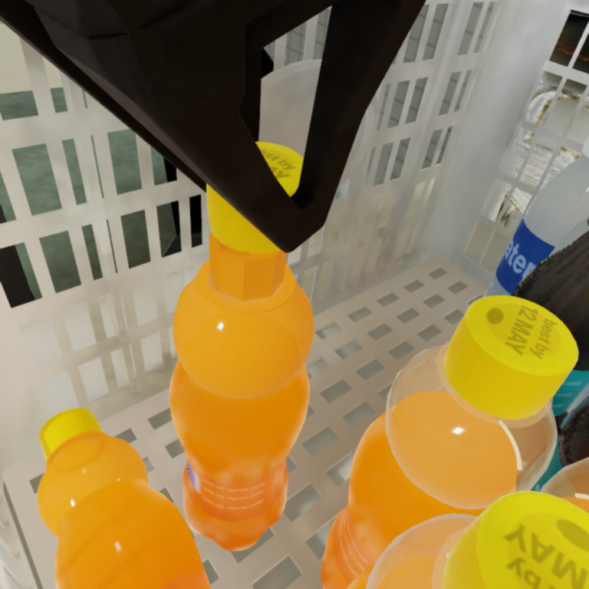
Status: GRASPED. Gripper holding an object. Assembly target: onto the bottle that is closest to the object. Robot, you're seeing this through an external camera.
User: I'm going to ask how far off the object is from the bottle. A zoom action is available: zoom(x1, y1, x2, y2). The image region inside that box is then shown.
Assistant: zoom(150, 160, 320, 330)
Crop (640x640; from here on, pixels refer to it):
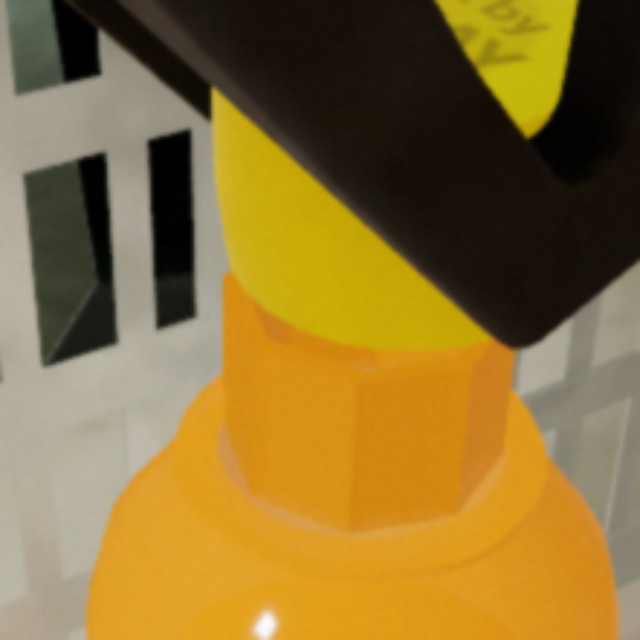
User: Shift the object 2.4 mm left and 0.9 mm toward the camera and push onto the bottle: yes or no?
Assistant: No. Swing the object's tail end 3° right and 2° away from the camera, pivoting on its leading end. Then make that move, and slide it straight on.
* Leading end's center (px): (407, 237)
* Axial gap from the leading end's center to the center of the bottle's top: 4.6 mm
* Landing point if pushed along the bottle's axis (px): (403, 287)
